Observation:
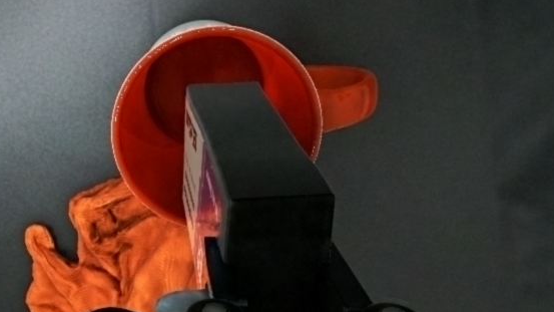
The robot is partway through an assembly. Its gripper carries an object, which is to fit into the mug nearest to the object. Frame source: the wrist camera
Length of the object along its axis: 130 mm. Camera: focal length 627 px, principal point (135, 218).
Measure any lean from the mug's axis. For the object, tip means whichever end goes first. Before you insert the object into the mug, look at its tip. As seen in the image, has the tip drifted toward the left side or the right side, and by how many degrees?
The left side, 2 degrees

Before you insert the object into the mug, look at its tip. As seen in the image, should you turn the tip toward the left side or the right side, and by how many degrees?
The right side, 2 degrees

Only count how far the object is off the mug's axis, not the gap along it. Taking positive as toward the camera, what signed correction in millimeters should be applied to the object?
+3.7 mm

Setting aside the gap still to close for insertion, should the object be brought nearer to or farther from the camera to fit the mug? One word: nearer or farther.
nearer
